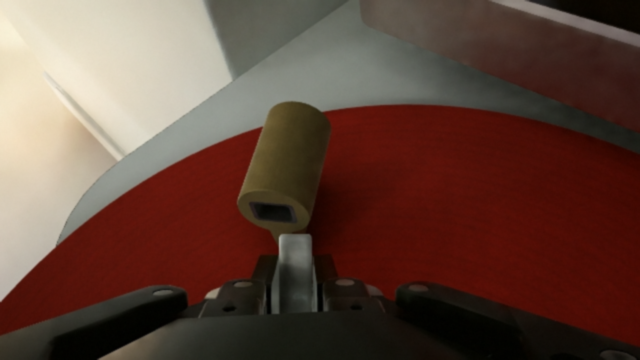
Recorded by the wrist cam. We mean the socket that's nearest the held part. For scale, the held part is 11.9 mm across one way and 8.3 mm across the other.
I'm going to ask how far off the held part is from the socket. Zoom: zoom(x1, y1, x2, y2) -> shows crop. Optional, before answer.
zoom(200, 170, 360, 330)
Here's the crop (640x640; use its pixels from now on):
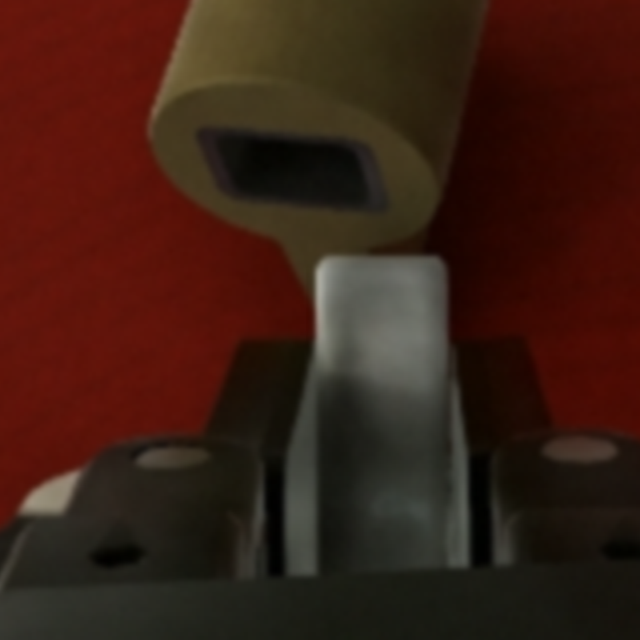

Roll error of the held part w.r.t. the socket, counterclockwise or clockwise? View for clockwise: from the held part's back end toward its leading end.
Clockwise

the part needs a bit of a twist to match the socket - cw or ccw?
ccw

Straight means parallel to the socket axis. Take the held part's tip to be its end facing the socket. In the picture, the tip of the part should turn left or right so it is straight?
right

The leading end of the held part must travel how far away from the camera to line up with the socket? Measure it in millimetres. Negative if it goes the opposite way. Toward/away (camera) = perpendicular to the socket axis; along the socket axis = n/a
-7.5

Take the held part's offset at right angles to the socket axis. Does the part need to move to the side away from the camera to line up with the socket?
No

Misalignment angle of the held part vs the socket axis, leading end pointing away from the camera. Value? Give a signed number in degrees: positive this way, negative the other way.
-5

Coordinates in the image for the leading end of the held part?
(381, 268)

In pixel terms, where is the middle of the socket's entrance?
(293, 170)

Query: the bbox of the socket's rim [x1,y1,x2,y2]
[210, 133, 374, 206]

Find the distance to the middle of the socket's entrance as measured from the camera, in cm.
17.9 cm

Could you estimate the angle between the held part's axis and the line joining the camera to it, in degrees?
67°

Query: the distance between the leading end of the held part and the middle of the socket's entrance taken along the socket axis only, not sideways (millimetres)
3.3 mm

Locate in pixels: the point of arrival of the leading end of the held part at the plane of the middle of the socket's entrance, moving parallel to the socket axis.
(388, 238)
